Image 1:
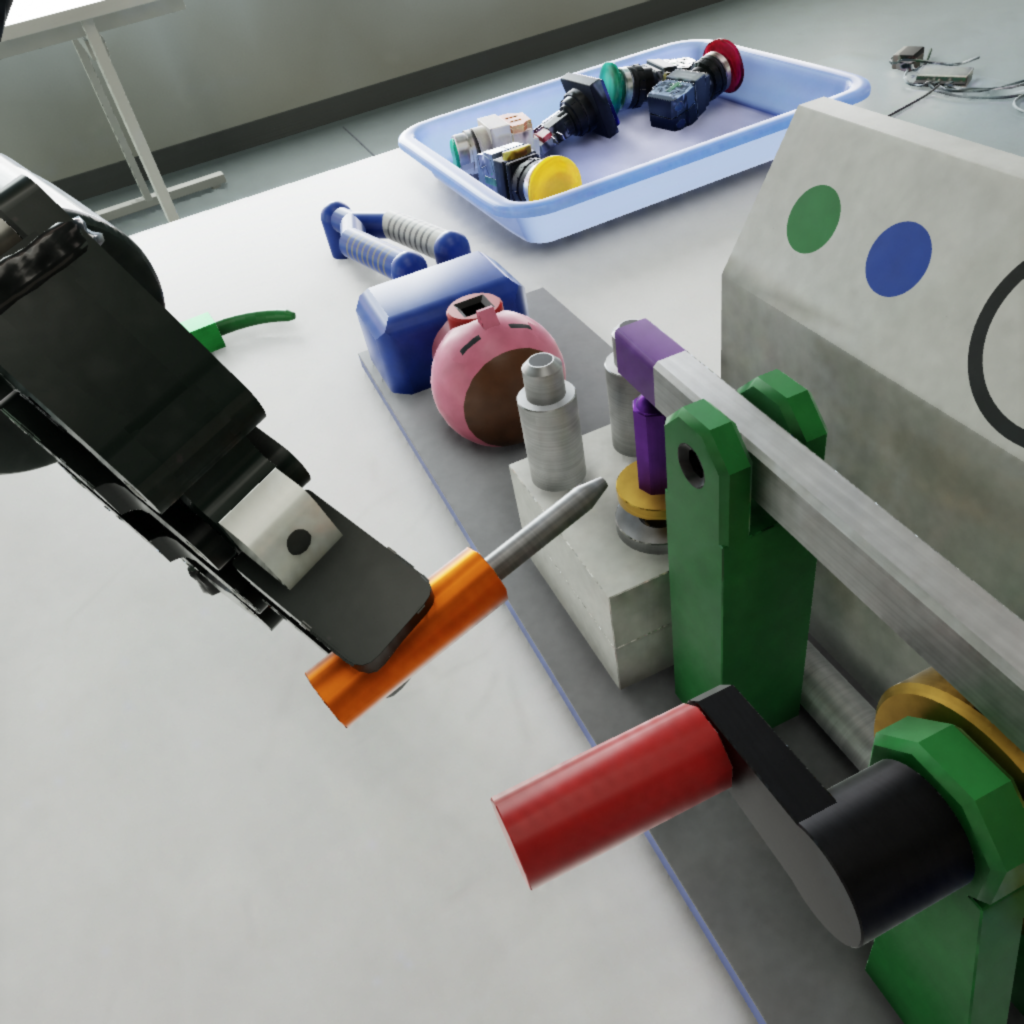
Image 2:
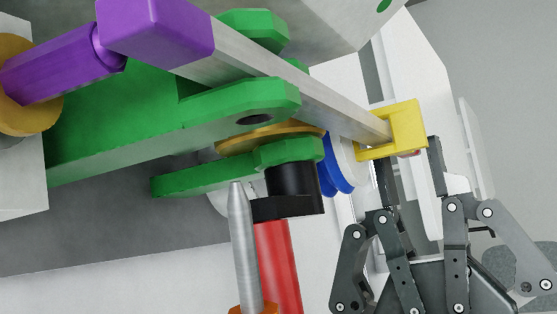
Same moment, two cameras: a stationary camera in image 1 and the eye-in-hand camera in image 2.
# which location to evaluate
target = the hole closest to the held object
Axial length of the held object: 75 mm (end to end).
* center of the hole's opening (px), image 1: (691, 465)
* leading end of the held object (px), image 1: (603, 482)
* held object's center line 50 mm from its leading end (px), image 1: (424, 622)
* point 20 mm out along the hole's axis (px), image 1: (608, 500)
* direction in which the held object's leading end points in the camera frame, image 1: [0.77, -0.59, 0.25]
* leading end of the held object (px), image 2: (235, 181)
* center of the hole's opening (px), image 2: (254, 119)
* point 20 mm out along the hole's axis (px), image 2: (267, 193)
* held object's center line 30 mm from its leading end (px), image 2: (251, 298)
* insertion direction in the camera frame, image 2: [-0.17, -0.97, 0.16]
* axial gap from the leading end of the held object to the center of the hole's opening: 16.5 mm
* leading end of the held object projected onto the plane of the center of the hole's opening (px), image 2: (225, 117)
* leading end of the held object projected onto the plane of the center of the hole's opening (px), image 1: (668, 455)
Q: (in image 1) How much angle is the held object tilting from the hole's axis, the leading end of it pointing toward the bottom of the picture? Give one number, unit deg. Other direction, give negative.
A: -15
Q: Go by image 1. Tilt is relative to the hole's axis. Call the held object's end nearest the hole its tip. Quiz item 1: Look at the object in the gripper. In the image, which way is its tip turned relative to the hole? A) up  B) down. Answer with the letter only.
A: A
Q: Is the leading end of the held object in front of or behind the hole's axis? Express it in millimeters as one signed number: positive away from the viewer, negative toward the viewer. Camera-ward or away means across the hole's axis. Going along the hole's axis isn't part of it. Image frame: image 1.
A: 9.3
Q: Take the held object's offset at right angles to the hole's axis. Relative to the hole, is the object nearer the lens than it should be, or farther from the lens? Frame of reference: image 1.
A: Farther
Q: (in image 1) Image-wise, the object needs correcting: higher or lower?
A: Lower
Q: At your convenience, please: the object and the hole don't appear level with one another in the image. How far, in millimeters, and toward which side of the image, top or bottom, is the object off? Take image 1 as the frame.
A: Toward the top, 4.0 mm
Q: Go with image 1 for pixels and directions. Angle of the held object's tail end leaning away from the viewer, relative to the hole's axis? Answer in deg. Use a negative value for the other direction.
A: -4
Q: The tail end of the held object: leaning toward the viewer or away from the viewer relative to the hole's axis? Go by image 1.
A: toward
